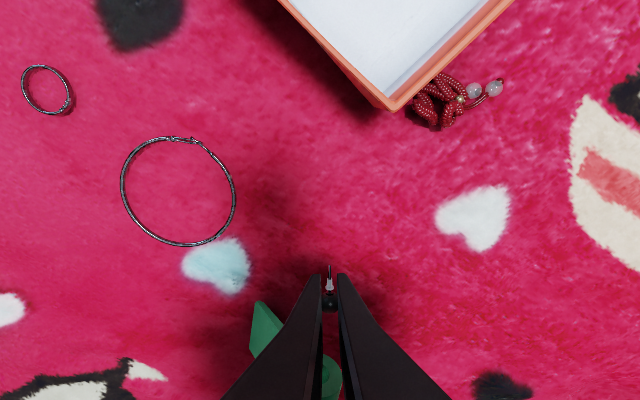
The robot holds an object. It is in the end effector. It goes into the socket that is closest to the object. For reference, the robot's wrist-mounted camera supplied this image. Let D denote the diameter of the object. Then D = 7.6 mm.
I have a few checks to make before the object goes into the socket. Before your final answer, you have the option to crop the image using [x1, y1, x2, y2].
[230, 220, 410, 400]
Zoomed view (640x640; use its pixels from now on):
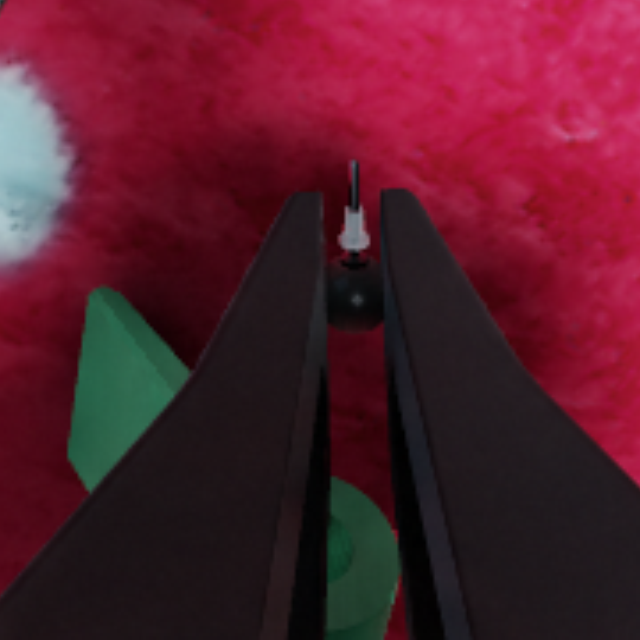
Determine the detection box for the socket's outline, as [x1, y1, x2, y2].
[264, 506, 354, 584]
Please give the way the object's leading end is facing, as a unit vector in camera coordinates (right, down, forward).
[0.01, 0.97, 0.25]
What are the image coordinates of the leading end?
(354, 326)
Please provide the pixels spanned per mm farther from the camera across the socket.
7.9
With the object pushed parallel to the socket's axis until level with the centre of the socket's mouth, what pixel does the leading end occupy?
(305, 541)
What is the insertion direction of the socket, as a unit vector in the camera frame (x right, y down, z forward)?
[-0.18, 0.93, 0.31]
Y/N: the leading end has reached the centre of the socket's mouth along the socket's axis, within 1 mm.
No
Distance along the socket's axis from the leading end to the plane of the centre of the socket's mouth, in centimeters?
2.81 cm
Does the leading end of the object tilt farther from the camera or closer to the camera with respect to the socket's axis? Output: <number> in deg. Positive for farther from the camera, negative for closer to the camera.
-1.7
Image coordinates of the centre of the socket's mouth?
(309, 543)
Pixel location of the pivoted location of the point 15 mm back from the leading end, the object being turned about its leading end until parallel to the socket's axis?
(384, 197)
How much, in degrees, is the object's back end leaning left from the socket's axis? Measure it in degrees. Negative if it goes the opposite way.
11.3
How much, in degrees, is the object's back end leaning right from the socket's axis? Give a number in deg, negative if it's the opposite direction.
-11.3
